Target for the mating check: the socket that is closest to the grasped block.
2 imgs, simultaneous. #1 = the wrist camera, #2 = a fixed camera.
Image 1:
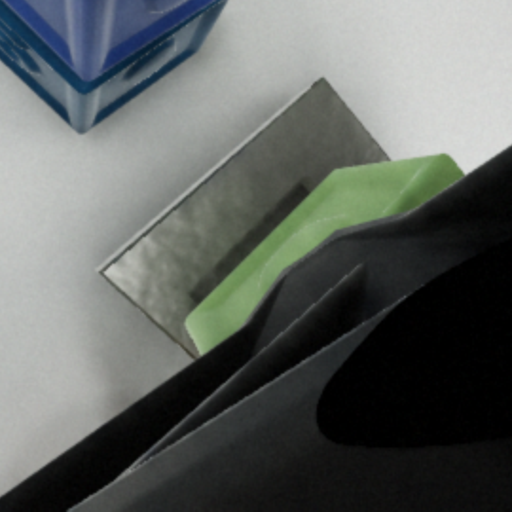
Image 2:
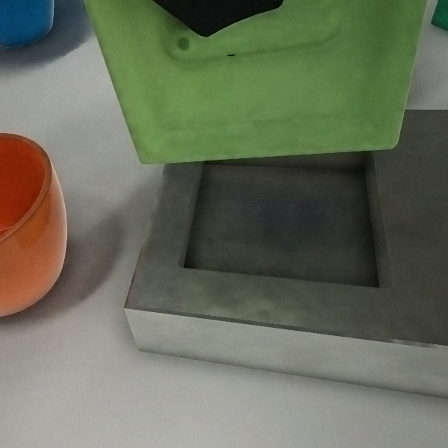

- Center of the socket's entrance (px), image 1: (306, 285)
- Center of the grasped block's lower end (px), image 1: (332, 306)
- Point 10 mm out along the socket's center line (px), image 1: (318, 286)
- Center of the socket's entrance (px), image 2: (281, 203)
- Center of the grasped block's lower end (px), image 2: (260, 89)
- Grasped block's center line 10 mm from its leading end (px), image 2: (258, 52)
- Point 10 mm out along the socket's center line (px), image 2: (284, 179)
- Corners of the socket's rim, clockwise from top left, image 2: (202, 143), (374, 147), (392, 289), (175, 267)
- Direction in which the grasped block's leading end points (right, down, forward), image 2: [0.27, 0.62, 0.74]
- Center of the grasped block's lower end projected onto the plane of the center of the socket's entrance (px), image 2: (254, 193)
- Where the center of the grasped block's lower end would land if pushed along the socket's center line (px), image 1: (283, 296)
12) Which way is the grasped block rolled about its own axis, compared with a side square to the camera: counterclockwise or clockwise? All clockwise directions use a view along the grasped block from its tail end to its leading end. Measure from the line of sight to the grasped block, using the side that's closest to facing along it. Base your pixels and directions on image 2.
Clockwise
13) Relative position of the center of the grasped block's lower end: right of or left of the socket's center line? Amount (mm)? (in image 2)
8.3 mm left
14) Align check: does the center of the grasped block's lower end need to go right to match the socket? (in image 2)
Yes
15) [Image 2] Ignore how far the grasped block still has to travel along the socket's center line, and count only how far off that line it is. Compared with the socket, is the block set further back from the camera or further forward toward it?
Further back
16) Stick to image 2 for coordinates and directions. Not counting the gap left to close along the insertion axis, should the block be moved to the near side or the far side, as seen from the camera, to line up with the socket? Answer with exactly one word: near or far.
near
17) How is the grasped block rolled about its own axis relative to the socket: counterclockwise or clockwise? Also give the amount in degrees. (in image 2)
1 deg counterclockwise
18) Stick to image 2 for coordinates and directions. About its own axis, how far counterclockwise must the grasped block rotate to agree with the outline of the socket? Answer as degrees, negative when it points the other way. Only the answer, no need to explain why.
-1
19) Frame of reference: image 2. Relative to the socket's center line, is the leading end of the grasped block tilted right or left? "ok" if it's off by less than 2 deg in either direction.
Right
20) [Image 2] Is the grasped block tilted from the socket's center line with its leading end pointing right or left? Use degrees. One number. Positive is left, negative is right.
-7
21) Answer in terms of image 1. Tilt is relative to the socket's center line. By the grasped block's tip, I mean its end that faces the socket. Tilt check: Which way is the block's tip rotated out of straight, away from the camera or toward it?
The tip is rotated 3° away from the camera.
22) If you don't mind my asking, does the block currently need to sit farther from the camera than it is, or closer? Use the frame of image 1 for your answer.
farther
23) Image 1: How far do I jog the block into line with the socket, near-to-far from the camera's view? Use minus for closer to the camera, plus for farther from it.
+7.6 mm
